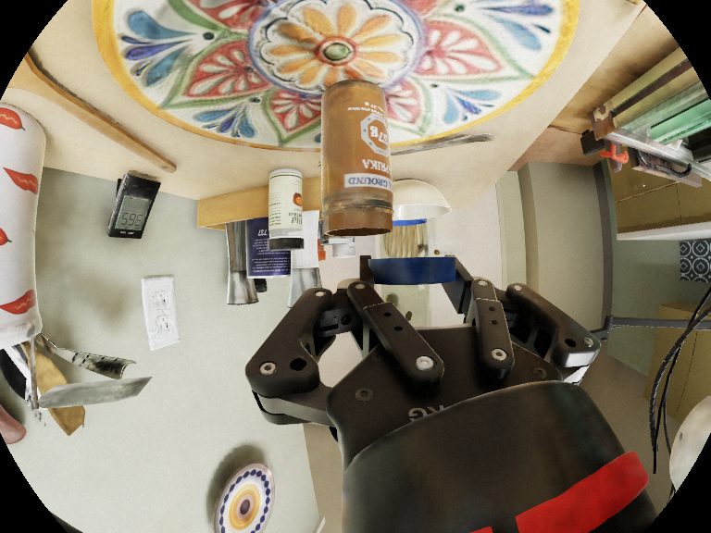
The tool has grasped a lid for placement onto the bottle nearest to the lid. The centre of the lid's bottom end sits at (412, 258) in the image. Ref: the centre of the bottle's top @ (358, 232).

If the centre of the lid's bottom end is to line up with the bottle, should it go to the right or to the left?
Left
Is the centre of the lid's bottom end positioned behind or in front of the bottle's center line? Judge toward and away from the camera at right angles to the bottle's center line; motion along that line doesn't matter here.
In front
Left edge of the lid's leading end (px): (368, 259)
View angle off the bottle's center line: 84°
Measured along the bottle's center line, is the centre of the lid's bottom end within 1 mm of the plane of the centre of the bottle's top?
No
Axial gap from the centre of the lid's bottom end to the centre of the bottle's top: 18 mm
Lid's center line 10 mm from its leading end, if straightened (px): (412, 275)
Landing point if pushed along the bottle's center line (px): (410, 227)
